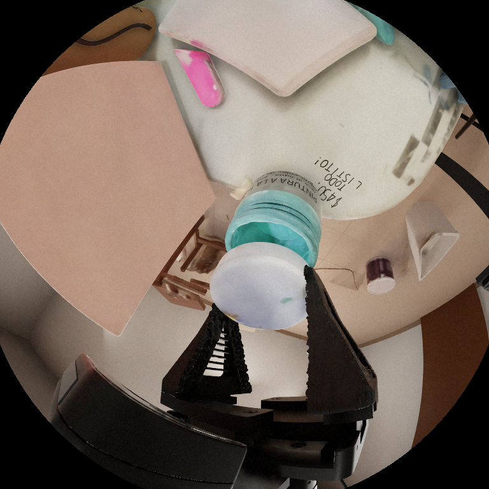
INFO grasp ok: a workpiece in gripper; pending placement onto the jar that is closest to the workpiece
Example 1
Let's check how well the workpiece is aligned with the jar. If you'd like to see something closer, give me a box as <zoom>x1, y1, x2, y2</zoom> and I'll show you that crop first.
<zoom>200, 180, 370, 350</zoom>
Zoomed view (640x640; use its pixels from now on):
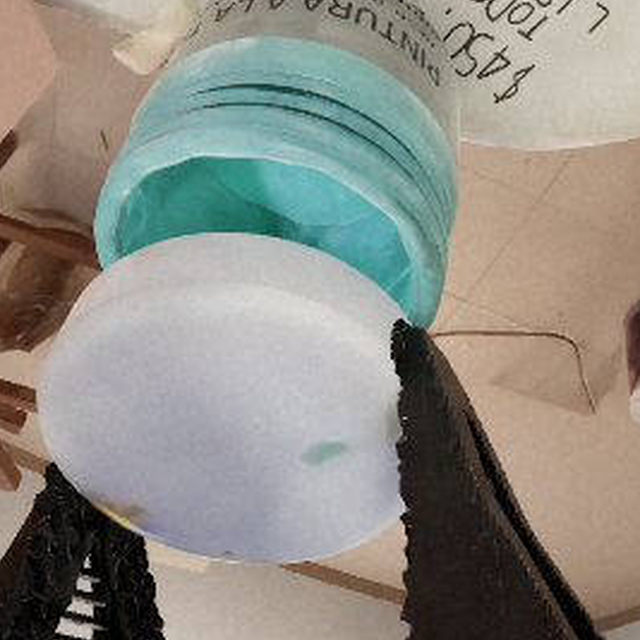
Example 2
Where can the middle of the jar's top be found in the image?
(260, 285)
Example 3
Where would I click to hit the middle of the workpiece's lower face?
(241, 392)
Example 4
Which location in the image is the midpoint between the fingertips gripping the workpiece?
(239, 406)
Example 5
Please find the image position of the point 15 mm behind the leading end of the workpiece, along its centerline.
(228, 453)
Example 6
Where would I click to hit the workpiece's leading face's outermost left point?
(63, 342)
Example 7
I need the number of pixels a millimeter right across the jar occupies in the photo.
5.4
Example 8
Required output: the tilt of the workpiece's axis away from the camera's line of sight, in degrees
45°
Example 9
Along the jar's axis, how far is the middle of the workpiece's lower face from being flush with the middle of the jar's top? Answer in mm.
16.5 mm
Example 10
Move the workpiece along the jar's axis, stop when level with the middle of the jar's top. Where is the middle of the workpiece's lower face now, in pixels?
(263, 324)
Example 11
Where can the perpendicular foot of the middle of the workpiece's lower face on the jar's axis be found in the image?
(236, 356)
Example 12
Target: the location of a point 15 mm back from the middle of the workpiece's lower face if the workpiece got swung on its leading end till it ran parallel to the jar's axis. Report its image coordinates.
(218, 463)
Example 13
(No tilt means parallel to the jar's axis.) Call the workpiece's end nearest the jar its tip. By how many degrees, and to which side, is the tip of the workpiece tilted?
4° to the left
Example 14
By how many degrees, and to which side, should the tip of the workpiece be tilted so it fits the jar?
4° to the right
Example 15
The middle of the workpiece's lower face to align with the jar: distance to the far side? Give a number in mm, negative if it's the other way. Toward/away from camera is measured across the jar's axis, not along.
-11.3
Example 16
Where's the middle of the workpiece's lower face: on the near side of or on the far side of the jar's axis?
Far side
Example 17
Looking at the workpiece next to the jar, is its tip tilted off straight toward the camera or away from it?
Its tip is tilted off away from the camera.
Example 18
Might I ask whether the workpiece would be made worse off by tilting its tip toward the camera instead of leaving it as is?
No
